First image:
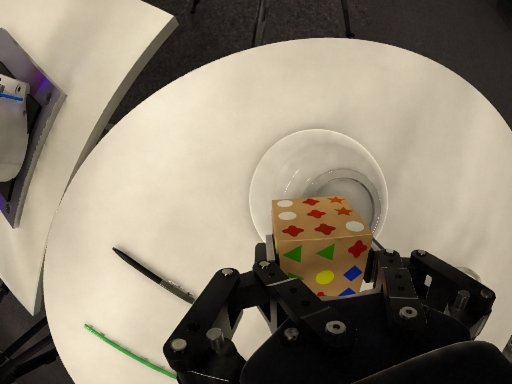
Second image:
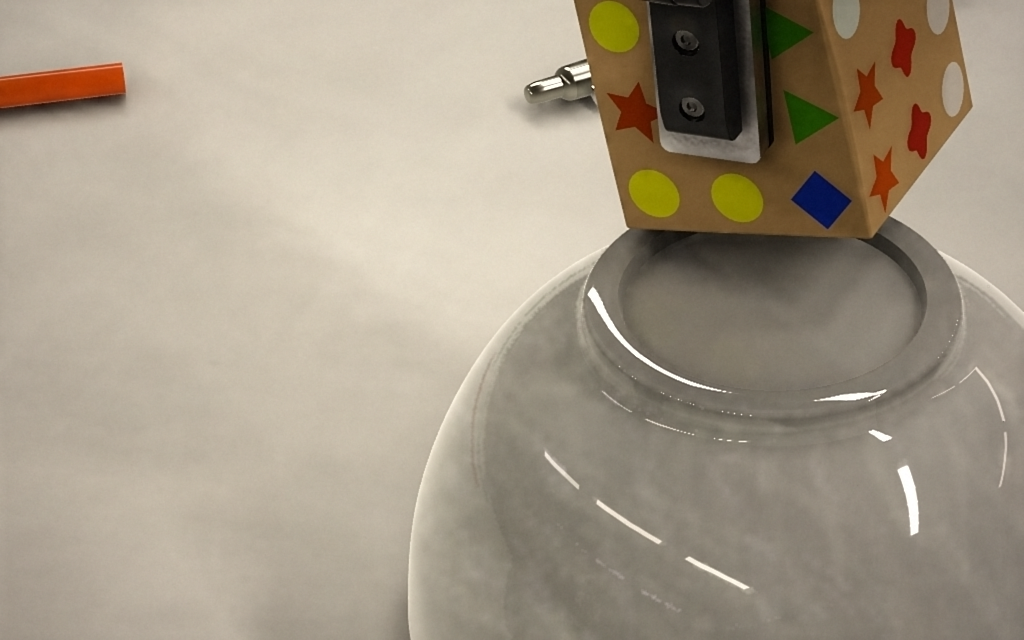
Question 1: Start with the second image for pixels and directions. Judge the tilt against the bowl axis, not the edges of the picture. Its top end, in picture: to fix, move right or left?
right
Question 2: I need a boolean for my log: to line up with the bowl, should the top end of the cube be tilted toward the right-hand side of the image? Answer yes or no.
yes
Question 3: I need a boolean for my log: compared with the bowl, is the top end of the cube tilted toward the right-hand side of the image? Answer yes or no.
no
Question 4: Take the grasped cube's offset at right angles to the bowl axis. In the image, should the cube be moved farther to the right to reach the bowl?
No
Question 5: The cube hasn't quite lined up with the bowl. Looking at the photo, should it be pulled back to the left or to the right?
It should be pulled back to the left.
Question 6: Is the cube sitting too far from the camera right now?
Yes
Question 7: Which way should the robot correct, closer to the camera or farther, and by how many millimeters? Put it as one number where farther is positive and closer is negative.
-32 mm
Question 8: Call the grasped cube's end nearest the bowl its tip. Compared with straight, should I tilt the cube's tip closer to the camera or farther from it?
Farther from the camera.
